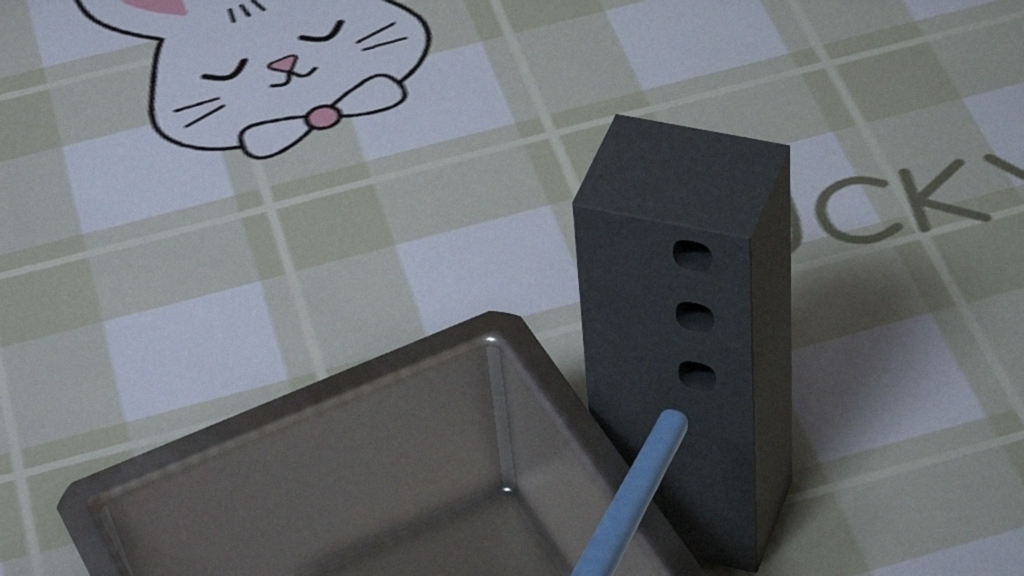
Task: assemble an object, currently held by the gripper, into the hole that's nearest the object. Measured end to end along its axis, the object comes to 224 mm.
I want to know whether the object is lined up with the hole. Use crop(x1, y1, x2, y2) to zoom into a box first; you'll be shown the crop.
crop(530, 226, 880, 576)
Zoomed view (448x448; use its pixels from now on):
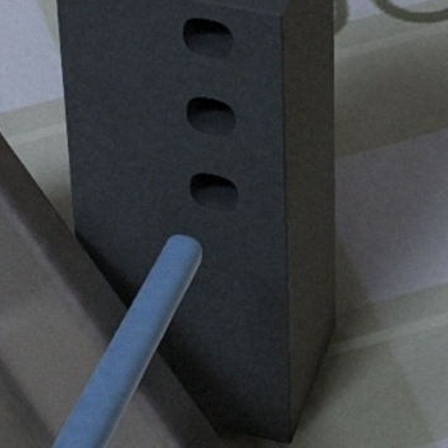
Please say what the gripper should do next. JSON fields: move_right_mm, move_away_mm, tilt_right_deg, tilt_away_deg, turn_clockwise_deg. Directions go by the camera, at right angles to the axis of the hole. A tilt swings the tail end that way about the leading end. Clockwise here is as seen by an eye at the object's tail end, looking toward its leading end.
{"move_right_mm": -3.9, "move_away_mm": 1.5, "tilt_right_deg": 4, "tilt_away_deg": 3, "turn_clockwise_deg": 0}
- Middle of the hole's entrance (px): (211, 116)
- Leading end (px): (187, 245)
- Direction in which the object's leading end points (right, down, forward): [0.38, -0.61, 0.69]
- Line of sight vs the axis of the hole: 48.2°
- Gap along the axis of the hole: 24.1 mm
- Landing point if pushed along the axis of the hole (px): (240, 121)
